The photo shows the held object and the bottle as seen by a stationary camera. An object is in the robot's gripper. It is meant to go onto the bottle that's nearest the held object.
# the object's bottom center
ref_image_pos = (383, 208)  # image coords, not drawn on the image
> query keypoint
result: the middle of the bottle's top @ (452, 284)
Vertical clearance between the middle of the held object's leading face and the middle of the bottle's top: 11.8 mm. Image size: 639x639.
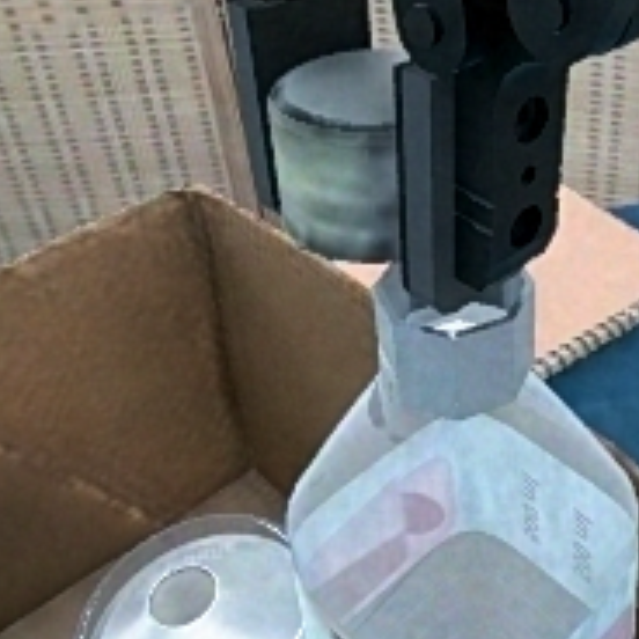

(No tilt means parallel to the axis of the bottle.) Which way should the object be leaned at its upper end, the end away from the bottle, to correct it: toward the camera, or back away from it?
Toward the camera

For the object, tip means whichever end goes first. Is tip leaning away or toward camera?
toward

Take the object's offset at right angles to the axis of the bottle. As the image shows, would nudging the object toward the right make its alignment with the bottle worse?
No

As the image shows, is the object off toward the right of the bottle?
No

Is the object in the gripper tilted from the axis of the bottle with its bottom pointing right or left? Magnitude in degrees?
left, 2 deg

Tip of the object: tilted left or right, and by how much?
Left by 2°

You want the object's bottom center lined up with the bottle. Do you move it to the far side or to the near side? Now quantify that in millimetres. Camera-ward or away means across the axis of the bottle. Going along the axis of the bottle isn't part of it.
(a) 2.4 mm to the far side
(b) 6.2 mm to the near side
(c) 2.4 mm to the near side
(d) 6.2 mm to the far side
b

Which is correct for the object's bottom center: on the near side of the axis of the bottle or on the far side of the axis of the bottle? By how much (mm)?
far side, 6.2 mm

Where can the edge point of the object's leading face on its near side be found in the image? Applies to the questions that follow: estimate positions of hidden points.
(385, 264)

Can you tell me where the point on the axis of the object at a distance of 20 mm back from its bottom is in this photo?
(375, 91)

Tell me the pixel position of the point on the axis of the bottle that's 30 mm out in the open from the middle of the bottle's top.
(442, 118)

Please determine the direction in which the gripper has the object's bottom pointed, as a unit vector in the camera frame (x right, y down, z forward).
[0.00, 0.85, 0.52]

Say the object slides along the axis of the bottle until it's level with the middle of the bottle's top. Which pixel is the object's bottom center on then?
(390, 267)

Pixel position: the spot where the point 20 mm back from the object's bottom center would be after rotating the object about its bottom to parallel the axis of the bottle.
(370, 94)

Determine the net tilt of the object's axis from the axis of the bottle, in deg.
3 deg
